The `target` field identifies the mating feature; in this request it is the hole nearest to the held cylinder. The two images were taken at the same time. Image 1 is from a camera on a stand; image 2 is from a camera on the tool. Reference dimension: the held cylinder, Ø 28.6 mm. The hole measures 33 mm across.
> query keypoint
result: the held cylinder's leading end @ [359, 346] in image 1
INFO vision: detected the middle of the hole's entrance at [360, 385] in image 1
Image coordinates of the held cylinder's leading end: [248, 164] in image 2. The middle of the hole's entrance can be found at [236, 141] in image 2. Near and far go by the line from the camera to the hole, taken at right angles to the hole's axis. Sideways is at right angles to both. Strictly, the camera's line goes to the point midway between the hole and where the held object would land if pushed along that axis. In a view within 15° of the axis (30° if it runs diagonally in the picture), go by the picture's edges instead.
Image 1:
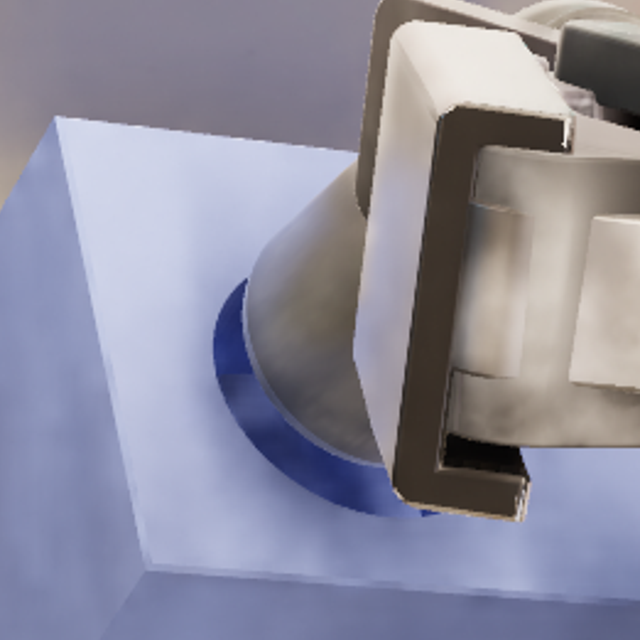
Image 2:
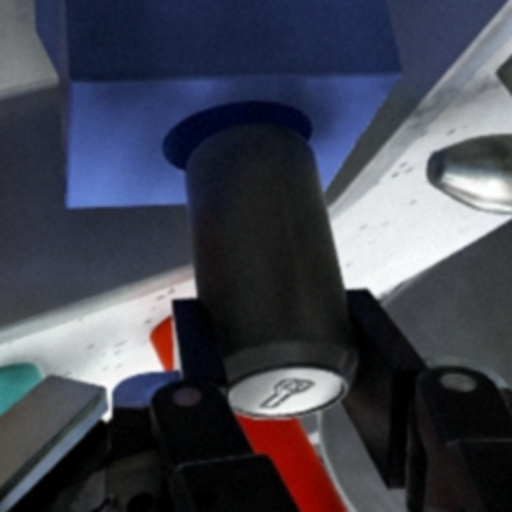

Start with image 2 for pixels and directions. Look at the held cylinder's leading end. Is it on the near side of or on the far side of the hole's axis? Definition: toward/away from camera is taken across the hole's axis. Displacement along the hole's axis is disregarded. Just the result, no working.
Far side

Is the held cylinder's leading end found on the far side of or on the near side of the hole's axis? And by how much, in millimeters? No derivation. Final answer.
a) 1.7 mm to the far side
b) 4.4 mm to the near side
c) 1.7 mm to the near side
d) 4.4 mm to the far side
a

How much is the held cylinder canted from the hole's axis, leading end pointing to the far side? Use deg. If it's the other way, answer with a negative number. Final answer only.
12.0

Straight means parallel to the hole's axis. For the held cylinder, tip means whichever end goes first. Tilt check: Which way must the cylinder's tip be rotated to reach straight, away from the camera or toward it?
The tip must be rotated 12.0° toward the camera.

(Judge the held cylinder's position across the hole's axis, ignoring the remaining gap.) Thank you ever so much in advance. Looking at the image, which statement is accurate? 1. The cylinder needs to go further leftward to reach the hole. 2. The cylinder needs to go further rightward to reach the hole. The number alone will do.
1
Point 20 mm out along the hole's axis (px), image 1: [439, 271]
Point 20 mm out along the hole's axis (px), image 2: [248, 224]
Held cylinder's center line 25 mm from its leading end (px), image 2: [264, 260]
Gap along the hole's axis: 5.2 mm
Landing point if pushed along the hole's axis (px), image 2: [245, 143]
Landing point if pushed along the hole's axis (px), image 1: [339, 375]

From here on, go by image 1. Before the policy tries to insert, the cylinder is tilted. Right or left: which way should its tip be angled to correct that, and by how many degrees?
Right, 9.3 degrees

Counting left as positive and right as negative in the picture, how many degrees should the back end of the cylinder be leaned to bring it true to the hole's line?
9.3°
